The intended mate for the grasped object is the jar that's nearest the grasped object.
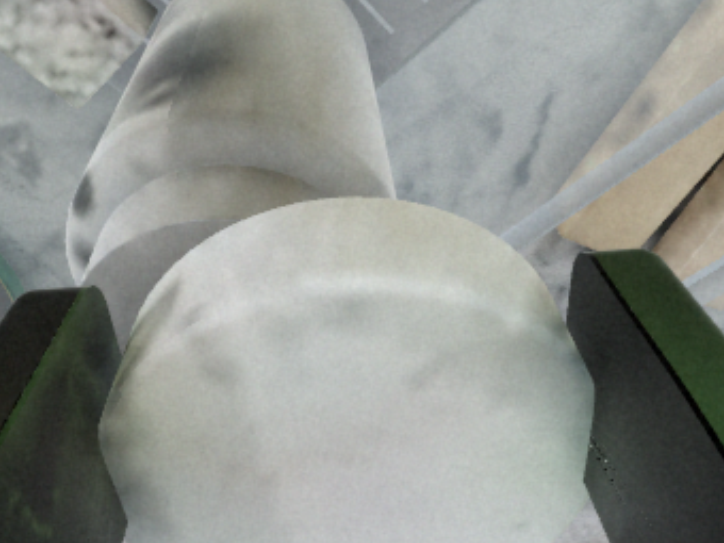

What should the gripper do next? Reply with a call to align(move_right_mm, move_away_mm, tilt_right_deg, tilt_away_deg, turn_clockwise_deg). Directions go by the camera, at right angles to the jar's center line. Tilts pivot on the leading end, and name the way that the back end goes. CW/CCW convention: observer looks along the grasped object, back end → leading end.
align(-14.4, 10.5, 1, 4, 0)
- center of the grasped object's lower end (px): (349, 382)
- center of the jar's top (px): (230, 342)
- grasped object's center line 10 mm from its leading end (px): (354, 455)
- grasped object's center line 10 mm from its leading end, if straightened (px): (355, 461)
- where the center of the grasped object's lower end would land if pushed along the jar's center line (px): (342, 285)
